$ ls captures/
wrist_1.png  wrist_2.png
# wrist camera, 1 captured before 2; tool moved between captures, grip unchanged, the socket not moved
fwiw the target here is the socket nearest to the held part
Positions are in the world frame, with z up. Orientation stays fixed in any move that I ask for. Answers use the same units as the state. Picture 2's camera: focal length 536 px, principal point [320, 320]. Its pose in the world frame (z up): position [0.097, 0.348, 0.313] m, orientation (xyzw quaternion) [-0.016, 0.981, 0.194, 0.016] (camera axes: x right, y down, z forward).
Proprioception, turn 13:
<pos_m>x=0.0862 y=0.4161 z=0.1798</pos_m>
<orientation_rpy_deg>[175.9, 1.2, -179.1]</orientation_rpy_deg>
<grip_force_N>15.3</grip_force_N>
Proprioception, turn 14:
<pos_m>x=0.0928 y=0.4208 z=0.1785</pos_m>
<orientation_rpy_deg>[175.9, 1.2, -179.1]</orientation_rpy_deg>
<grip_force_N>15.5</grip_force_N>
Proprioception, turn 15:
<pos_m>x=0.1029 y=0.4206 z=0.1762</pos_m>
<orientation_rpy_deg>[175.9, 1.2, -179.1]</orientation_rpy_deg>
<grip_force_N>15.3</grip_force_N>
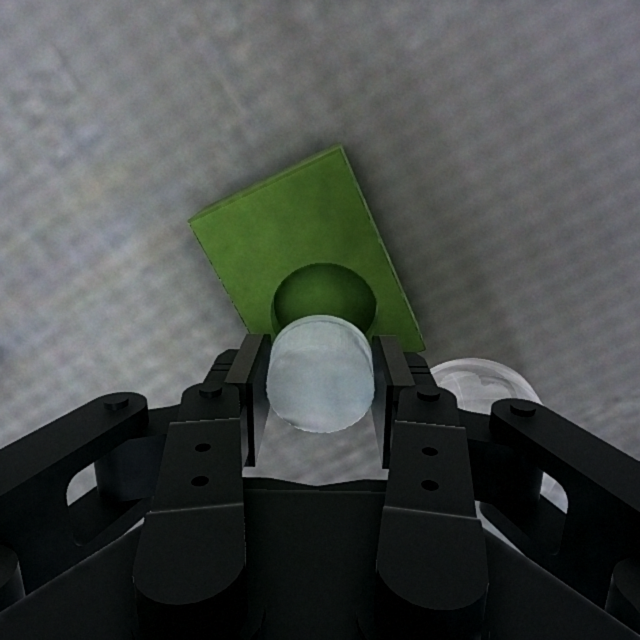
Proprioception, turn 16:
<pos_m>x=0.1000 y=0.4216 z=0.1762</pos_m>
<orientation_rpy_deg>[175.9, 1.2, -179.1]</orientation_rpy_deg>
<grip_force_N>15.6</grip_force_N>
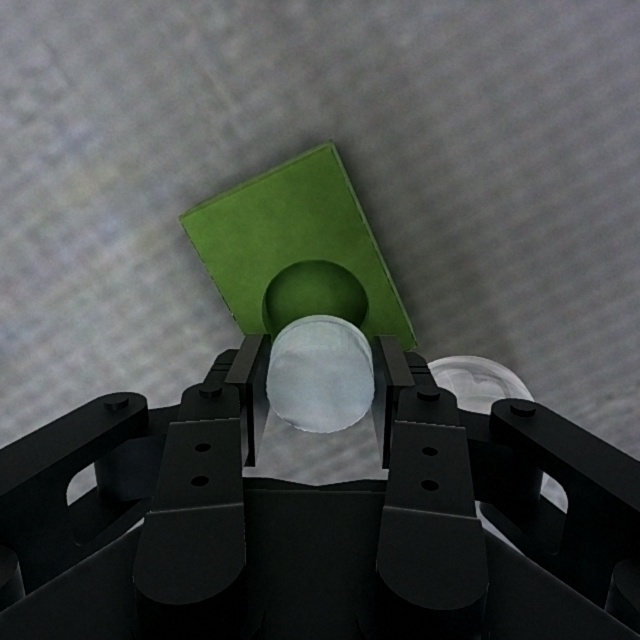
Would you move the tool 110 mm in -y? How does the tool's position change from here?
x=0.0000 y=-0.1100 z=0.0000
